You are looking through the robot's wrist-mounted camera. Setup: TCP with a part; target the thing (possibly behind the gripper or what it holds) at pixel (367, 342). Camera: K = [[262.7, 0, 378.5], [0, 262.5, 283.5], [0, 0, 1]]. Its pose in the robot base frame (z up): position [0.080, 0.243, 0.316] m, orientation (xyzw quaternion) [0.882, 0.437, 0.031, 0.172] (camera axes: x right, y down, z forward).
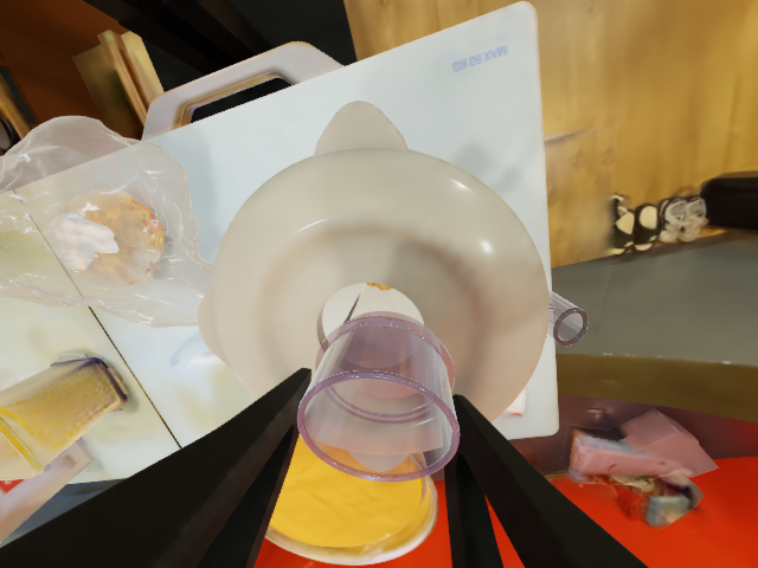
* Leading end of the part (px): [385, 358]
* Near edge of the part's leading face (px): [395, 312]
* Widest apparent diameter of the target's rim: 238 px
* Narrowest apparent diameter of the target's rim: 206 px
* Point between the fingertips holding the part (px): [379, 396]
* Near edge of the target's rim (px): [387, 224]
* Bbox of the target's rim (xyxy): [254, 222, 488, 431]
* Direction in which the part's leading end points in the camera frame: [0.11, -0.44, 0.89]
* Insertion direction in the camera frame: [0.10, -0.33, 0.94]
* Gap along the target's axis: 7 mm
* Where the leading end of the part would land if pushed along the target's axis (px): [387, 347]
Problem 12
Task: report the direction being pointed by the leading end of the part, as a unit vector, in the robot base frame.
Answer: [-0.08, 0.09, -0.99]
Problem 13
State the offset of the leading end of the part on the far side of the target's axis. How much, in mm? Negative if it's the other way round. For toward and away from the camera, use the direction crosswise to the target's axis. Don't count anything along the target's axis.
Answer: 0
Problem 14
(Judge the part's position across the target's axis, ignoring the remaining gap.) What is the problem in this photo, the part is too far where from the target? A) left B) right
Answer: B
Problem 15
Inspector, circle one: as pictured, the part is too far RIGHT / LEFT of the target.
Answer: Right
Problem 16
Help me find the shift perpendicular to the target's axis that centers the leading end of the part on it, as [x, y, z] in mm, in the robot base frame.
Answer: [-6.1, -4.9, 0.0]
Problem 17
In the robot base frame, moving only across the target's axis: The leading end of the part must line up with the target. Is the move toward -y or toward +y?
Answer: -y
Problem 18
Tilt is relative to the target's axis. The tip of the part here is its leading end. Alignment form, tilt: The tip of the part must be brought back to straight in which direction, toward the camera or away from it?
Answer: The tip must be brought back 7° away from the camera.
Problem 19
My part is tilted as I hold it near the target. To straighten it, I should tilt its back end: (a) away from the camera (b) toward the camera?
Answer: b
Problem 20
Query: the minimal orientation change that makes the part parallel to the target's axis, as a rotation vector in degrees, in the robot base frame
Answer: [-5, -5, 0]
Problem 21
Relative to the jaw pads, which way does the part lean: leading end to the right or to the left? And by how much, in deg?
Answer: Right, 3°
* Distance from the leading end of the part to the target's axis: 8 mm
